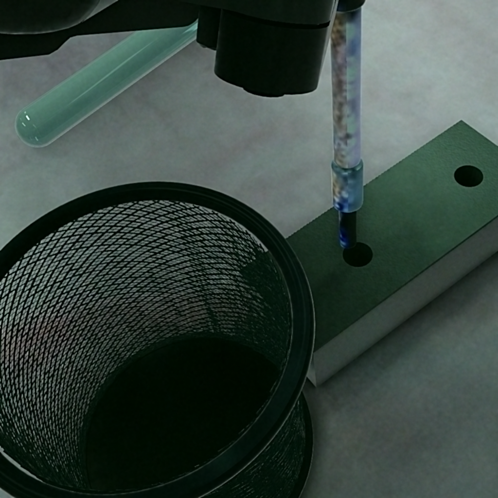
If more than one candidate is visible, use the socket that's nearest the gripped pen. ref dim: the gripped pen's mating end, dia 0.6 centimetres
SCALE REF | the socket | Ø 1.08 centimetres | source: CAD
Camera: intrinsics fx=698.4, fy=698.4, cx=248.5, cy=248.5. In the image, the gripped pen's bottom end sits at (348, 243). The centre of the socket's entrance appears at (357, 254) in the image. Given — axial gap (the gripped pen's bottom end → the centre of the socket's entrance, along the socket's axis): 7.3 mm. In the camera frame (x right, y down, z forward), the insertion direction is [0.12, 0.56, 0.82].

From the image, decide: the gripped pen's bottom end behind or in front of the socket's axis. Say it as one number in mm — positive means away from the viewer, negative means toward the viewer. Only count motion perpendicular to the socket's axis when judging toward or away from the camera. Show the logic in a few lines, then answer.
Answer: Bottom at (348, 243), socket at (357, 254)
Gap along the axis ≈ 7.3 mm
Pushed straight in, it lands at (348, 255)
Its miss has a component of 1.0 px toward the viewer
Scale that way ≈ 2.29 px/mm
Offset = 1.0 / 2.29 = 0.4 mm
Final answer: -0.4

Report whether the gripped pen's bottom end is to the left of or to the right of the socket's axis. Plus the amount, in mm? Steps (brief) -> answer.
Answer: Bottom at (348, 243), socket at (357, 254)
Gap along the axis ≈ 7.3 mm
Pushed straight in, it lands at (348, 255)
Its miss has a component of 9.5 px to the left
Scale that way ≈ 2.78 px/mm
Offset = 9.5 / 2.78 = 3.4 mm
Final answer: left, 3.4 mm

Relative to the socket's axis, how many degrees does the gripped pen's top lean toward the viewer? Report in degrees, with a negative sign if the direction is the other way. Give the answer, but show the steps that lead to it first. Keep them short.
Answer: Bottom at (348, 243)
50 mm back along its center line: (346, 128)
If it were straight, that would be at (347, 148)
The difference has a component of 21.8 px away from the viewer
At about 2.47 px/mm, that's 21.8 / 2.47 = 8.8 mm
Its top leans asin(8.8 / 50) = 10° that way, so its bottom points toward the viewer
Final answer: -10

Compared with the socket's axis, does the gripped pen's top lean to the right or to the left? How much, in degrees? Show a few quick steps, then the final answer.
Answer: Bottom at (348, 243)
50 mm back along its center line: (346, 128)
If it were straight, that would be at (347, 148)
The difference has a component of 1.4 px to the left
At about 3.37 px/mm, that's 1.4 / 3.37 = 0.4 mm
Its top leans asin(0.4 / 50) = 0° that way
Final answer: 0°

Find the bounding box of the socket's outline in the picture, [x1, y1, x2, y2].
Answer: [342, 242, 372, 267]

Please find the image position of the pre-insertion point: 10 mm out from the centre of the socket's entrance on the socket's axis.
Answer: (357, 238)

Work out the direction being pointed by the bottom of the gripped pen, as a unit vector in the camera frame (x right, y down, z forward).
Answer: [0.11, 0.70, 0.71]

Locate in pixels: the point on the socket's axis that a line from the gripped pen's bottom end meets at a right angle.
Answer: (357, 242)

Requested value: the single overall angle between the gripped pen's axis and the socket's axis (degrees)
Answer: 10°
